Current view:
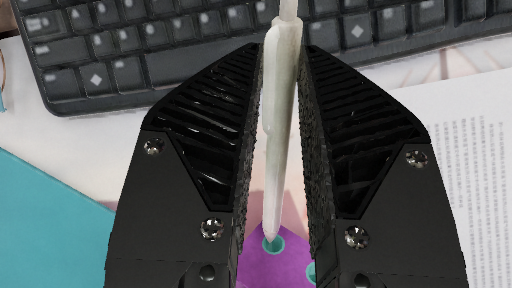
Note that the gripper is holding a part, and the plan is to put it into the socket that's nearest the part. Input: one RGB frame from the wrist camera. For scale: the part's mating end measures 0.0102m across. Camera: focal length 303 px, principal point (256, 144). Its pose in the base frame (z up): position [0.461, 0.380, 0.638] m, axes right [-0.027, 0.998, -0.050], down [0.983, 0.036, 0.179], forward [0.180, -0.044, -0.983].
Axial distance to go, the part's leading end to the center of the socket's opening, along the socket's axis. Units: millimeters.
3.0 mm
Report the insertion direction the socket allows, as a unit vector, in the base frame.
[0.85, 0.00, -0.52]
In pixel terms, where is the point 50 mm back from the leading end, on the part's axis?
(273, 188)
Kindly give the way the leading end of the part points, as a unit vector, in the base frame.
[0.86, -0.01, -0.51]
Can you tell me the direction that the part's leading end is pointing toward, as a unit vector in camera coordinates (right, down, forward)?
[-0.01, 0.75, 0.66]
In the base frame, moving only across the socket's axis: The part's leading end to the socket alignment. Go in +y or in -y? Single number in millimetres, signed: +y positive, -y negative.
2.3
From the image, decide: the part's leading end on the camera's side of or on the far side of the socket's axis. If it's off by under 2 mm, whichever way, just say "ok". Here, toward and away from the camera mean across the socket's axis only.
ok
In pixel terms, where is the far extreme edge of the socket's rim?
(273, 235)
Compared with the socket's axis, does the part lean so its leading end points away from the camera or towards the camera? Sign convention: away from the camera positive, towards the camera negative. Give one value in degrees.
-0.9
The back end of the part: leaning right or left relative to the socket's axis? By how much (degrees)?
right, 0.6 deg
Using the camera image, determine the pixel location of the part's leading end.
(269, 241)
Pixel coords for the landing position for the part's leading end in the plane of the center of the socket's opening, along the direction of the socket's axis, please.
(269, 244)
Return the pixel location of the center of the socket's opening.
(273, 243)
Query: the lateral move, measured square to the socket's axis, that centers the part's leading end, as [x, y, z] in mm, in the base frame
[-0.3, 2.3, -0.4]
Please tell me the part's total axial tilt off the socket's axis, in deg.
1.1 deg
